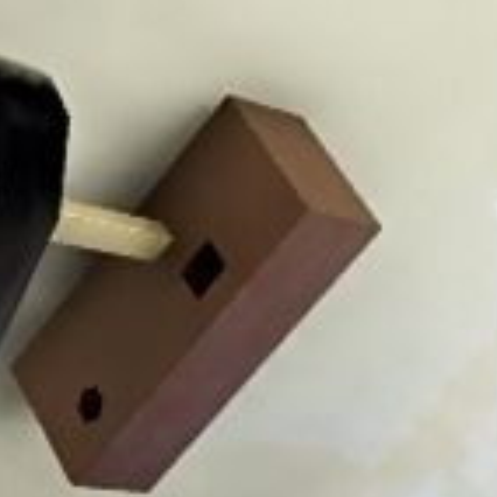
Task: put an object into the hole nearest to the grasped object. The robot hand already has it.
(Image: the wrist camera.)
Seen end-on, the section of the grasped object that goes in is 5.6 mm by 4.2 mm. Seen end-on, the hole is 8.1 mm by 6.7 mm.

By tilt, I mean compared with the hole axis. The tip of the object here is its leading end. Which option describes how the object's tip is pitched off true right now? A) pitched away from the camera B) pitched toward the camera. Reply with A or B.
A

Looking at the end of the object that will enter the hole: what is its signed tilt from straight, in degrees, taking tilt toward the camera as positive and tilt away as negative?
-12°

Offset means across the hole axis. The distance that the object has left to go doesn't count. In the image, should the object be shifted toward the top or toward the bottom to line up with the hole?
Toward the bottom

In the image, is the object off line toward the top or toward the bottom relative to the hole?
Toward the top

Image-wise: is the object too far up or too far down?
Too far up

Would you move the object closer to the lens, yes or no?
Yes

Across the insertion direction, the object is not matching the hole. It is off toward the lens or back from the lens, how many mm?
Back from the lens, 10 mm.
